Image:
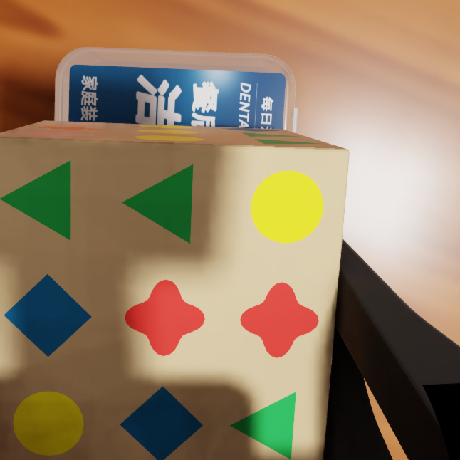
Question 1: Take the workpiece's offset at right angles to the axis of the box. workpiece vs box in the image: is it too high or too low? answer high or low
low
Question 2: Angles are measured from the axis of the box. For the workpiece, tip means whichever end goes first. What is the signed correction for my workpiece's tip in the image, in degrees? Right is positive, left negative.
6°
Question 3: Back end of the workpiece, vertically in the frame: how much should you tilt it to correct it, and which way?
5°, up
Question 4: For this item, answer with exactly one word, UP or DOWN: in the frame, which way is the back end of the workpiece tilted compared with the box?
DOWN
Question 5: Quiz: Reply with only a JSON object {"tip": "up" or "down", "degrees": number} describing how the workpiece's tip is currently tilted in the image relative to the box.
{"tip": "up", "degrees": 5}
